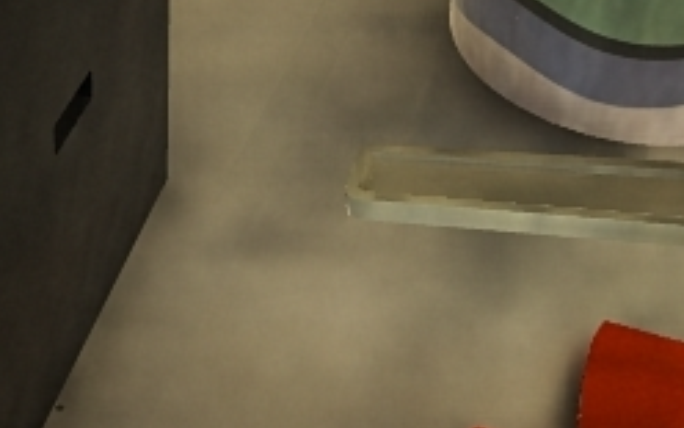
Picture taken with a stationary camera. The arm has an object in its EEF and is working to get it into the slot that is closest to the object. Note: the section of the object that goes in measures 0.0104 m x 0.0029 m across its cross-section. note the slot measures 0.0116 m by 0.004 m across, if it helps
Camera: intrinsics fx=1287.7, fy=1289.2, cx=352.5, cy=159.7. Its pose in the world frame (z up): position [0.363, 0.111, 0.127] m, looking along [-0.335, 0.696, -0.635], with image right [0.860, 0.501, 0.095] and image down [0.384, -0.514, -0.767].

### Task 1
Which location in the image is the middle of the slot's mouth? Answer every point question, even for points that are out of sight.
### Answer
(73, 111)

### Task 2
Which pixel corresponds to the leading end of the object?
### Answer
(352, 180)

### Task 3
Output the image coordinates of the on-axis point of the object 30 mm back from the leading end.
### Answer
(639, 200)

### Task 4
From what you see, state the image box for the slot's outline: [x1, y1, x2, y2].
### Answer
[53, 67, 92, 157]

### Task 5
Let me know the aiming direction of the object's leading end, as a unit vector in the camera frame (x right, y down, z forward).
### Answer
[-0.97, -0.07, 0.23]

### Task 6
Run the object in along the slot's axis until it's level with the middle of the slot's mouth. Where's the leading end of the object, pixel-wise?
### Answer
(68, 122)

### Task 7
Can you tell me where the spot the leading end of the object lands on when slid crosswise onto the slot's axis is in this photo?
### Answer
(355, 168)

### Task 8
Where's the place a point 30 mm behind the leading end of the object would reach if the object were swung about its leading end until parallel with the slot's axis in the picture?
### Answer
(631, 237)

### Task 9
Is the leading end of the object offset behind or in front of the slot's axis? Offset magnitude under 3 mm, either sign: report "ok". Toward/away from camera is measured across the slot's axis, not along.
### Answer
ok

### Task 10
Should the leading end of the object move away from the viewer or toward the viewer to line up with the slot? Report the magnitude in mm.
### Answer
Away, 1 mm

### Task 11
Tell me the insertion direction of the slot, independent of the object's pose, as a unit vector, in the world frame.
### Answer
[-0.95, -0.32, 0.00]

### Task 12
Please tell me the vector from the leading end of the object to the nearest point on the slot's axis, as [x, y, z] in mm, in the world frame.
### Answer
[-0.6, 1.7, 0.2]

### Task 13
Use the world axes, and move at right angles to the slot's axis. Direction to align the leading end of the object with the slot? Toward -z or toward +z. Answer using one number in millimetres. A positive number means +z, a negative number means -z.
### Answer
0

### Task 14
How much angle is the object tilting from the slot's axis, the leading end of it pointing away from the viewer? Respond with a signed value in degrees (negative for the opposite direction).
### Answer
8

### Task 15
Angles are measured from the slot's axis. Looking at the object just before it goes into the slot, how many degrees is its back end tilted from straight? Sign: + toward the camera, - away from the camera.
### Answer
+8°

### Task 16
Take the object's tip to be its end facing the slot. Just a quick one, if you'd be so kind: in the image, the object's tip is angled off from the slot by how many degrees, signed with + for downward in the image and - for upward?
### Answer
+7°

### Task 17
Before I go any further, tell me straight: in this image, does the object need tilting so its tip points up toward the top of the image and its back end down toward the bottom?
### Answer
Yes
